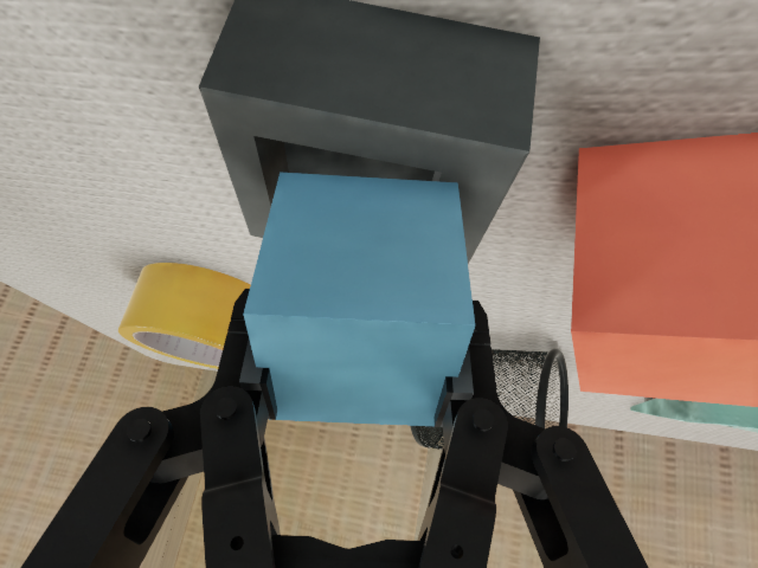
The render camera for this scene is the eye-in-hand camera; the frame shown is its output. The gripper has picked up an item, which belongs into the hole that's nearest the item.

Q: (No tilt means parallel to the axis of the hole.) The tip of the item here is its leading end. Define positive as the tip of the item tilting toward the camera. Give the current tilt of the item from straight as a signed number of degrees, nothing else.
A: -19

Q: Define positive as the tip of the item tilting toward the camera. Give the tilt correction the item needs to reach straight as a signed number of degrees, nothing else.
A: 19

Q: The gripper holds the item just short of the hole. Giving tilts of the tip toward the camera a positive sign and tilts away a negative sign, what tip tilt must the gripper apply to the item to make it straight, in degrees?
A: +19°

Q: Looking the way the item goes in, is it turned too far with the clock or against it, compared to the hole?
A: Against it

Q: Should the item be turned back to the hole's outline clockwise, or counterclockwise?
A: clockwise

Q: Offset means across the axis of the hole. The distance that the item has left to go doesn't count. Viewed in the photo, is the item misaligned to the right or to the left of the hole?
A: Right

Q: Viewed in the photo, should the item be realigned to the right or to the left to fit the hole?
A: Left

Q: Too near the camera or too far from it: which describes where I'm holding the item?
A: Too near the camera.

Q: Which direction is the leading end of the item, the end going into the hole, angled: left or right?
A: left

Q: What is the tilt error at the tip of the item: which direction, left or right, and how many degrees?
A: Left, 6°

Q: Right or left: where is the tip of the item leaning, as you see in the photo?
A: left
